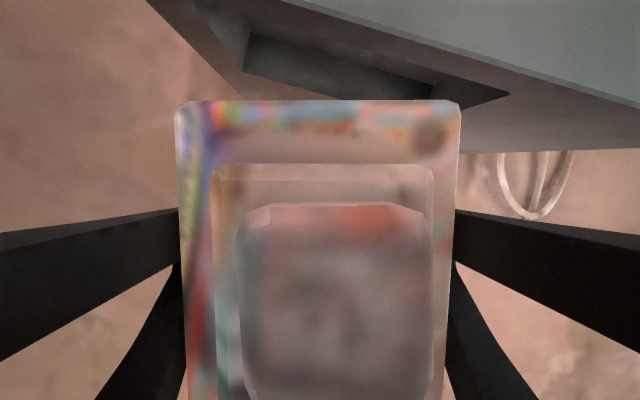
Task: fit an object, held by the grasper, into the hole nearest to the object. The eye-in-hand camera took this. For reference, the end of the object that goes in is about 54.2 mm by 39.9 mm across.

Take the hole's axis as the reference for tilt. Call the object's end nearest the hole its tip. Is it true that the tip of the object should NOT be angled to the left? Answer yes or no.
yes

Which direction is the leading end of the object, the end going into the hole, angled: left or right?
left

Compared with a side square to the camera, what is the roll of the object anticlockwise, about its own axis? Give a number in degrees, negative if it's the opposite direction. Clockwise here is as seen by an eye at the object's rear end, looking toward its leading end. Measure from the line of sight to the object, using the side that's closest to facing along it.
-2

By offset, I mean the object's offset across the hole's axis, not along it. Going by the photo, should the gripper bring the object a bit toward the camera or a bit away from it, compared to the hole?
A bit toward the camera, 4 mm.

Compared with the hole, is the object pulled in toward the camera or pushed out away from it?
Pushed out

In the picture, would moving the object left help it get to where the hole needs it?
No

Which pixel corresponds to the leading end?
[316, 115]

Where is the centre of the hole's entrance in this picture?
[343, 79]

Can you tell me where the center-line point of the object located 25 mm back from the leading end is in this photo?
[318, 214]

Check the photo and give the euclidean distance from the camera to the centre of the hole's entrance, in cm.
7.7 cm

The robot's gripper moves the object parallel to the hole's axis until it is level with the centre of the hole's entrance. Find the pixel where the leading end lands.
[325, 79]
